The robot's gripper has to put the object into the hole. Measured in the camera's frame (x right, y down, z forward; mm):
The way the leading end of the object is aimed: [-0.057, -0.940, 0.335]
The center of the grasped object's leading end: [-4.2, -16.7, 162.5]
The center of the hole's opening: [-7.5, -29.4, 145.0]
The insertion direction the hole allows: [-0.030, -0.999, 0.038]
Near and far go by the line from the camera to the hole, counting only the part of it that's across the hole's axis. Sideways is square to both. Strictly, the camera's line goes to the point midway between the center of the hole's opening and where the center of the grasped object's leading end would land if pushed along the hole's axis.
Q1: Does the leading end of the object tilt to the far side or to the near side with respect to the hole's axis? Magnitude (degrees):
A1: 17° to the far side
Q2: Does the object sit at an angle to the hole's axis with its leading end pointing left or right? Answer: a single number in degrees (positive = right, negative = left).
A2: -1
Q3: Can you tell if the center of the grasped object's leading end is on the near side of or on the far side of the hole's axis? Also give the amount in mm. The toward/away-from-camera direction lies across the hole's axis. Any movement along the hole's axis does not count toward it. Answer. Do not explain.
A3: 18 mm to the far side
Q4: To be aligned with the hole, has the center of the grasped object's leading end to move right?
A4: No
